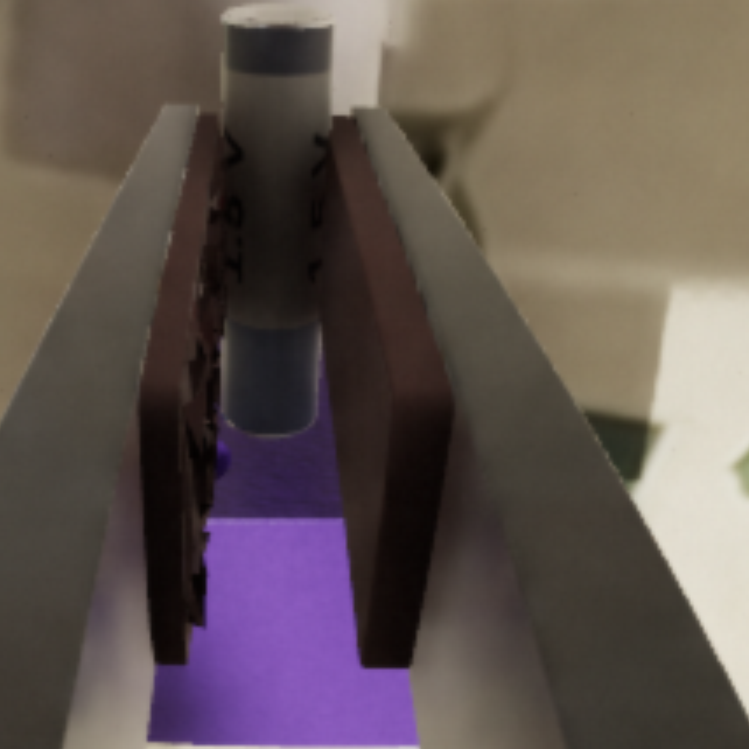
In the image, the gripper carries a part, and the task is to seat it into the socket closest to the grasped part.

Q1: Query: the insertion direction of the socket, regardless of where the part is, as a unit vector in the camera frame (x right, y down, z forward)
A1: [0.09, 0.87, 0.48]

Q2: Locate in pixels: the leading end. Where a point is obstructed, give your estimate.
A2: [269, 423]

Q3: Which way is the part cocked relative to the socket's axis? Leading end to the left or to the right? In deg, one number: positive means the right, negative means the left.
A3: -5

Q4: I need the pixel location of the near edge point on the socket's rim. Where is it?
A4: [184, 491]

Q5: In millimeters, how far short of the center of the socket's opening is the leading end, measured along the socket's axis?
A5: 4 mm

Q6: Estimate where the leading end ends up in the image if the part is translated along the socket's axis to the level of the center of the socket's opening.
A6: [271, 456]

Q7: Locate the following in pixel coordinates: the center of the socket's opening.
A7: [182, 461]

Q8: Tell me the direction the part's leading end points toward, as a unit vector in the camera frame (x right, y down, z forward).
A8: [0.00, 0.88, 0.48]

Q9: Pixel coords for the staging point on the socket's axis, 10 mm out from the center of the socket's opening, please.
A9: [172, 385]

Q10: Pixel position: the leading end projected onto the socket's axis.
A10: [178, 429]

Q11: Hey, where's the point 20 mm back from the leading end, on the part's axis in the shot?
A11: [274, 254]

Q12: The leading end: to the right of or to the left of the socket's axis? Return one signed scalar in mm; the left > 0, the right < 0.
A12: -10

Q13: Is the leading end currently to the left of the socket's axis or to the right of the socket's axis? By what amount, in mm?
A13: right, 10 mm

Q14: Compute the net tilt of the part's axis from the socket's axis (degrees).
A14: 5°
